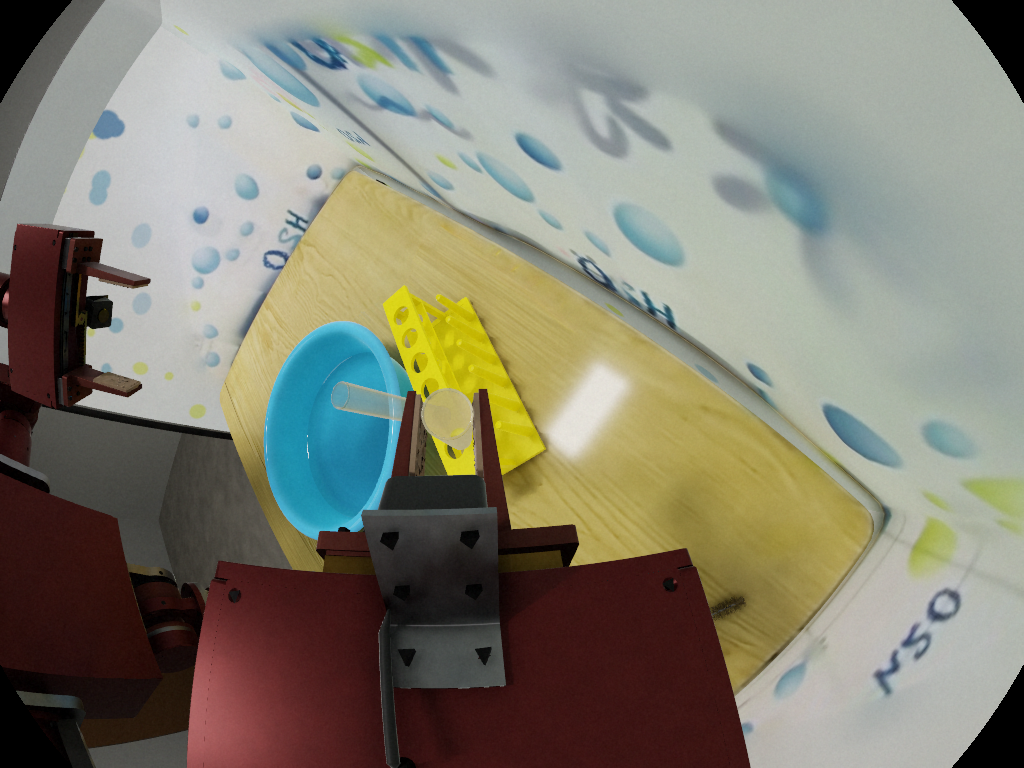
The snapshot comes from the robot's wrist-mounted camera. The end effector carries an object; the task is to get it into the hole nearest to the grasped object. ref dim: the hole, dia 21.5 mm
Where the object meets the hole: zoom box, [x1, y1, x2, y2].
[390, 370, 510, 490]
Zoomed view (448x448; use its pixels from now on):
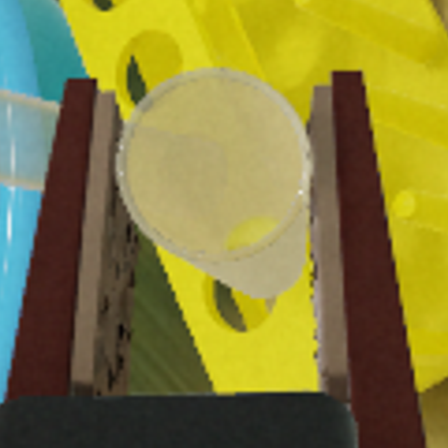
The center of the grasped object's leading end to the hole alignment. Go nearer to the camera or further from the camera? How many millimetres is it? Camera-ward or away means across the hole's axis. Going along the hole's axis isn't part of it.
12 mm further
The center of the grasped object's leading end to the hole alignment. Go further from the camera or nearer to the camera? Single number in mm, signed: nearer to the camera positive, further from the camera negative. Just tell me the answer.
-12
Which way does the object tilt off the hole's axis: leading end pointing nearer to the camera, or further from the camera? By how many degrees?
31° further
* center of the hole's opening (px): (239, 288)
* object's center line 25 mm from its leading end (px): (260, 251)
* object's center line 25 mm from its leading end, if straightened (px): (200, 248)
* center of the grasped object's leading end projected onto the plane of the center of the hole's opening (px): (284, 260)
